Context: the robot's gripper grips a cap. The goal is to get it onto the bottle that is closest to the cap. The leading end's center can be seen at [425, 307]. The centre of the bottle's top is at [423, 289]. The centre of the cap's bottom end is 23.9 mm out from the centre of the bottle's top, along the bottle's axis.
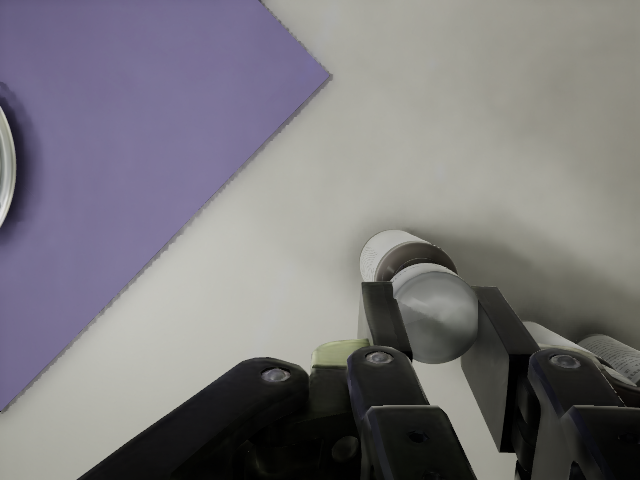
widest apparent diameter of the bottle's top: 59 px
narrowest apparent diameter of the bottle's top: 58 px
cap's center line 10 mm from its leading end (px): [433, 315]
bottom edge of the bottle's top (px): [423, 318]
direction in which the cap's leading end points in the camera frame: [-0.04, -0.10, 0.99]
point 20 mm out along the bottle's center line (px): [437, 300]
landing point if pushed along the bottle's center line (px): [409, 292]

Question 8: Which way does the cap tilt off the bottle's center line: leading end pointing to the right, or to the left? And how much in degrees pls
0°

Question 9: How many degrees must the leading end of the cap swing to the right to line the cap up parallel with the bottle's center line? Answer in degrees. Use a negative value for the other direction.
0

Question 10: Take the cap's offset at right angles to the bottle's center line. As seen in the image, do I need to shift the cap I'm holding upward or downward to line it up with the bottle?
upward

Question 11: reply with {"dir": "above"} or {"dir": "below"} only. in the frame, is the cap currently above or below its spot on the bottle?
{"dir": "below"}
